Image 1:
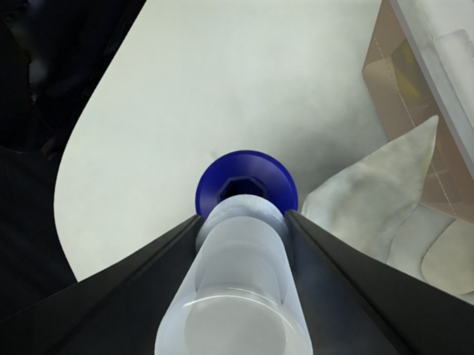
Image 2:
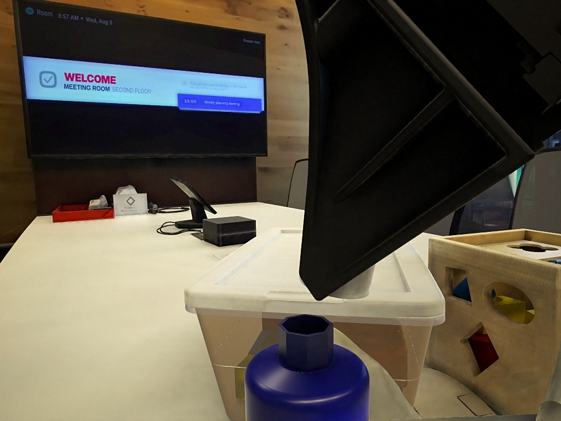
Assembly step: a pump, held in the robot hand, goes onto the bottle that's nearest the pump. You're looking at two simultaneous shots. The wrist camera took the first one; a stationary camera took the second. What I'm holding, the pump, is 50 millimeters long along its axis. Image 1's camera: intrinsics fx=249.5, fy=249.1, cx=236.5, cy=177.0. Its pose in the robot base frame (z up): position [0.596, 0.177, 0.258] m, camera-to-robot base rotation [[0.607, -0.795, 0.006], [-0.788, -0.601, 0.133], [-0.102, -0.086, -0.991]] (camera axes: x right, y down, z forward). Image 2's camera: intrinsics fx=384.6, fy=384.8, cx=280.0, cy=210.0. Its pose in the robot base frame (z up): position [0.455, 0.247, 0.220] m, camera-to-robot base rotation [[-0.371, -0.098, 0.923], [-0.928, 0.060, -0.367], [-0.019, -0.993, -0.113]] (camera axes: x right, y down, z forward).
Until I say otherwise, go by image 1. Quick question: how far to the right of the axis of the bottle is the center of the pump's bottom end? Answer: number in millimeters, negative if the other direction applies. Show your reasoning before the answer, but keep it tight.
Leading end at [245, 235], bottle at [242, 201]
Gap along the axis ≈ 17.7 mm
Pushed straight on, it lands at [248, 229]
Its miss has a component of 6.5 px right
Scale that way ≈ 2.47 px/mm
Offset = 6.5 / 2.47 = 2.6 mm
So: 2.6
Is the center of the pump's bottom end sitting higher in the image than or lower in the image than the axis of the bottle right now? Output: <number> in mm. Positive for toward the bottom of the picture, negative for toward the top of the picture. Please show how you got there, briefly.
Leading end at [245, 235], bottle at [242, 201]
Gap along the axis ≈ 17.7 mm
Pushed straight on, it lands at [248, 229]
Its miss has a component of 28.0 px toward the bottom of the picture
Scale that way ≈ 2.49 px/mm
Offset = 28.0 / 2.49 = 11.2 mm
So: 11.2
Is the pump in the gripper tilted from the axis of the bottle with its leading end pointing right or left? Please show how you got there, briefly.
Leading end at [245, 235]
30 mm back along its center line: [240, 283]
If it were straight, that would be at [236, 256]
The difference has a component of 3.9 px right
At about 4.69 px/mm, that's 3.9 / 4.69 = 0.8 mm
Its rear end leans asin(0.8 / 30) = 2° that way, so its leading end points left
So: Left
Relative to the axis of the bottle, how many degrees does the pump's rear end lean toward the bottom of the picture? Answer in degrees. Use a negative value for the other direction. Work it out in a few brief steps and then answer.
Leading end at [245, 235]
30 mm back along its center line: [240, 283]
If it were straight, that would be at [236, 256]
The difference has a component of 27.8 px toward the bottom of the picture
At about 4.83 px/mm, that's 27.8 / 4.83 = 5.8 mm
Its rear end leans asin(5.8 / 30) = 11° that way, so its leading end points toward the top of the picture
So: 11
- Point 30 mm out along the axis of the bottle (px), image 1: [233, 202]
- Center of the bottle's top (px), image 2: [305, 324]
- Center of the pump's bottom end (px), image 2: [333, 283]
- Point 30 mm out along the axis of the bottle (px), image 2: [304, 251]
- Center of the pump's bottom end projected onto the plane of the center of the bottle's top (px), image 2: [334, 327]
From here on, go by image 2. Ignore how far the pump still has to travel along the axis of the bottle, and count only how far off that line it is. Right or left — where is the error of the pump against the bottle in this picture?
Right
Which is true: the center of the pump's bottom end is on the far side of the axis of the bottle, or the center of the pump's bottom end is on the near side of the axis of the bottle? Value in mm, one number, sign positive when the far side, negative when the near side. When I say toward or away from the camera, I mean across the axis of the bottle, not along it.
-2.4
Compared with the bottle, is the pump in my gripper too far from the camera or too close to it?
It's too close to the camera.
